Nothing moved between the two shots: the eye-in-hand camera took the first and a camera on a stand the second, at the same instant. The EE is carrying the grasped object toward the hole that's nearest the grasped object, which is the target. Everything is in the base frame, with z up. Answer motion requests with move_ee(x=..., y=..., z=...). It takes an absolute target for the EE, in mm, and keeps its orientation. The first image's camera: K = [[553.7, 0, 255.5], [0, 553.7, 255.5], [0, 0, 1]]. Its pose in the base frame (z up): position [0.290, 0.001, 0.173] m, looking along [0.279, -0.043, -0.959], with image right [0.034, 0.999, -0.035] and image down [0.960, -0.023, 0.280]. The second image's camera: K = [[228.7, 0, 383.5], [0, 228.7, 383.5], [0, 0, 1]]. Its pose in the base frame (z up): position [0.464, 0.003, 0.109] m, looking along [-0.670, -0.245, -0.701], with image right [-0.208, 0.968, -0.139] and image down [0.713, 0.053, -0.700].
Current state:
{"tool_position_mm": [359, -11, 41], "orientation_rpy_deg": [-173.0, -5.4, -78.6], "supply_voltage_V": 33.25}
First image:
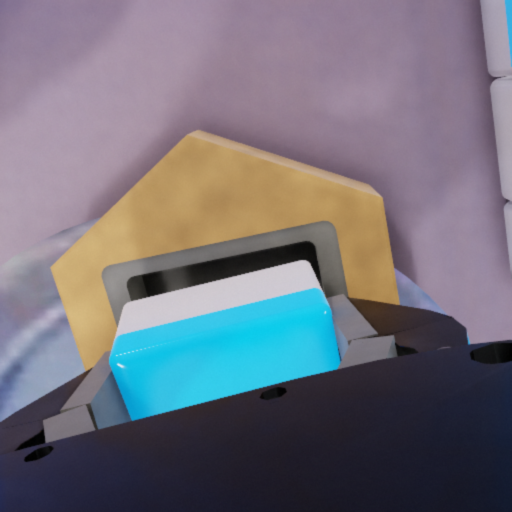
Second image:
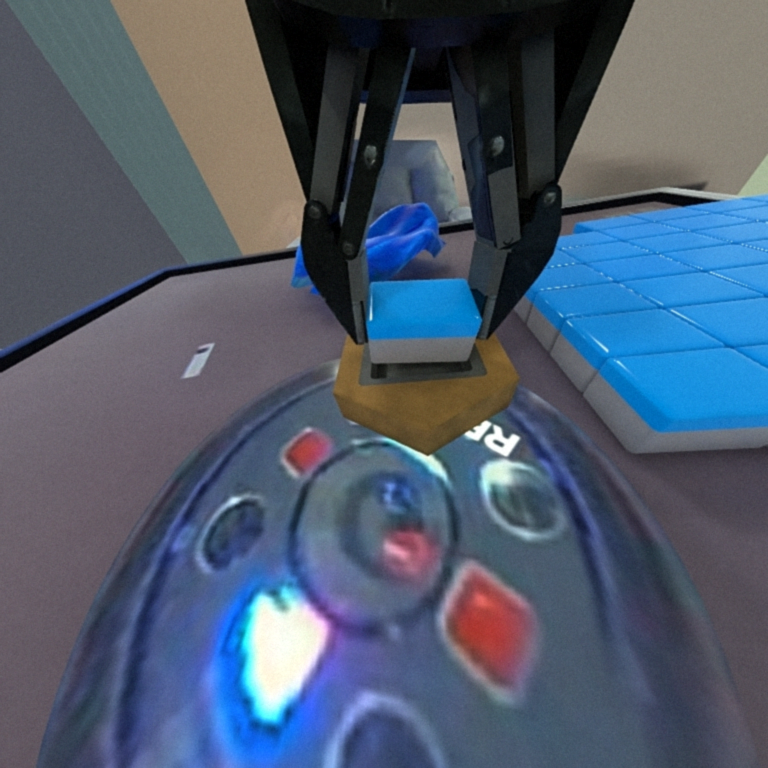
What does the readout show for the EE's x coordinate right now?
359 mm
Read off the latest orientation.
[-173.0, -5.4, -78.6]
